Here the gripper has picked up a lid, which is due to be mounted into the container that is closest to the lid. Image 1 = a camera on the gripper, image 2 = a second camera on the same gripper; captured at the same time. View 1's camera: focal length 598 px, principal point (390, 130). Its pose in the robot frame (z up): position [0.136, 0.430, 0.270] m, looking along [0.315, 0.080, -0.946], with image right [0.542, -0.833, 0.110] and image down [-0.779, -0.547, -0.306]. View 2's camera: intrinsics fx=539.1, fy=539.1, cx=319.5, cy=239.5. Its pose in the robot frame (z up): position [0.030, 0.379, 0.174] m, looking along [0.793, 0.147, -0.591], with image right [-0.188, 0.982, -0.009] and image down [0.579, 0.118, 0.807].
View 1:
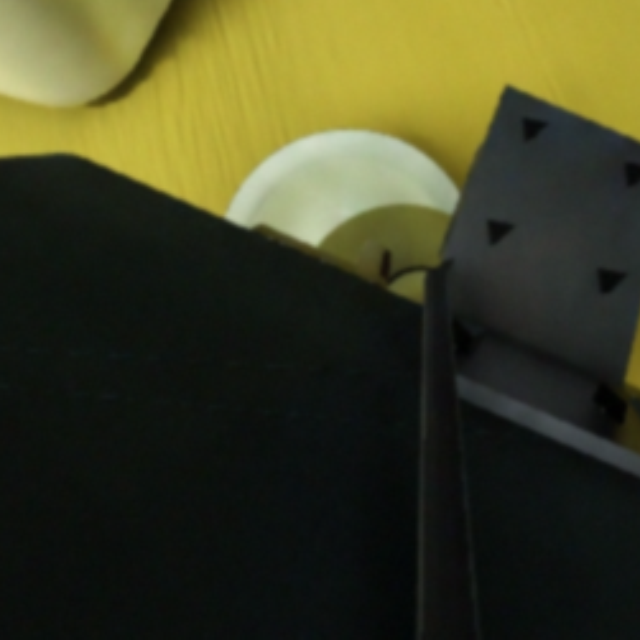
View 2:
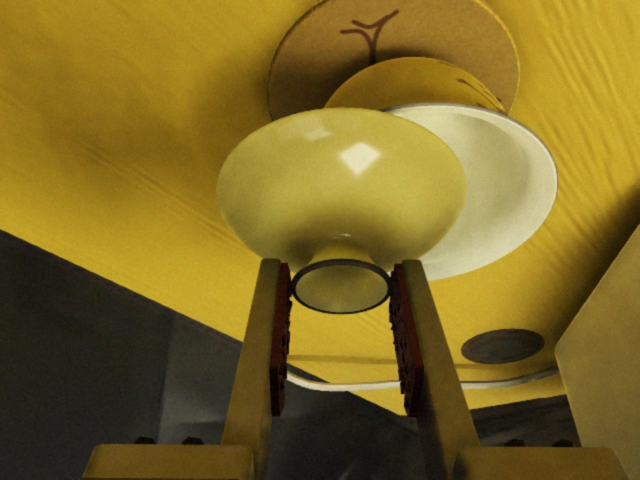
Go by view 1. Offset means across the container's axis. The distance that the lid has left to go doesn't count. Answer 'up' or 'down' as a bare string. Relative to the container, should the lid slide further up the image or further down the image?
up
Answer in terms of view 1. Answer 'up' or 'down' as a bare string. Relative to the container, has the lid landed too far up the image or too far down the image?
down
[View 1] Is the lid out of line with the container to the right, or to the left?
right
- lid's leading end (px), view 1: (406, 318)
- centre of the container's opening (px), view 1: (350, 253)
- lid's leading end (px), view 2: (340, 202)
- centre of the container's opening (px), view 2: (413, 211)
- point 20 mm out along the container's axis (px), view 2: (420, 261)
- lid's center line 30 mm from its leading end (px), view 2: (341, 287)
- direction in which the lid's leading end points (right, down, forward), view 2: [0.01, -0.81, 0.59]
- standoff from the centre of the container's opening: 7.3 mm
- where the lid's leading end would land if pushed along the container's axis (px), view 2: (340, 184)
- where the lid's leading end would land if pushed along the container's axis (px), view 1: (403, 318)
